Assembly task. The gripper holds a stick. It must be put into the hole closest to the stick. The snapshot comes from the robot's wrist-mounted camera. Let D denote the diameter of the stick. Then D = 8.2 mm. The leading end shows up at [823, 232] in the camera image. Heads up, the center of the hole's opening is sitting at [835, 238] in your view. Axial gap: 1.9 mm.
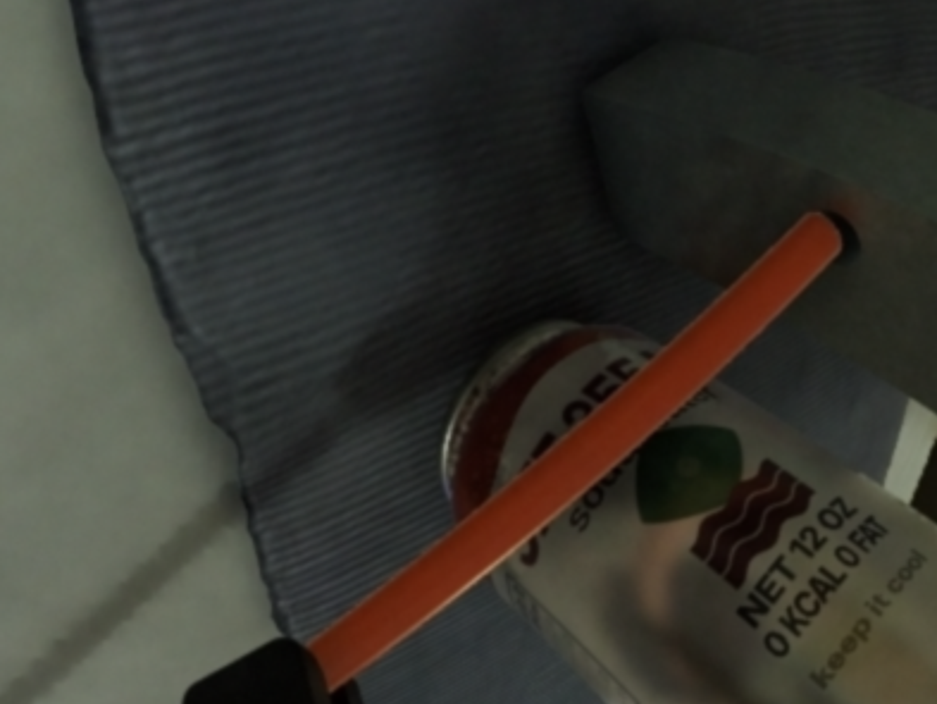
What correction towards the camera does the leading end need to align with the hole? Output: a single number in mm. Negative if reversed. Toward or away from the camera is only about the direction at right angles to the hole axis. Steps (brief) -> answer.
Leading end at [823, 232], hole at [835, 238]
Gap along the axis ≈ 1.9 mm
Pushed straight in, it lands at [828, 227]
Its miss has a component of 2.5 px closer to the camera
Scale that way ≈ 3.93 px/mm
Offset = 2.5 / 3.93 = 0.6 mm
So: -0.6
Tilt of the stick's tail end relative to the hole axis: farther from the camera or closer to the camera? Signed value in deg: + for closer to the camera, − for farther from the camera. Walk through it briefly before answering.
If it were straight, the stick would be seen about 46° from end-on
It's seen about 55° from end-on
Its tail end leans 55 - 46 = 9° farther from the camera, so its leading end points closer to the camera
So: -9
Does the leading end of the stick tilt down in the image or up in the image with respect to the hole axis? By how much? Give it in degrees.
up, 1°
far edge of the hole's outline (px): [820, 252]
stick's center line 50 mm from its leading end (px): [616, 427]
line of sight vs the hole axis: 46°
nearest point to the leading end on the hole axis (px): [829, 243]
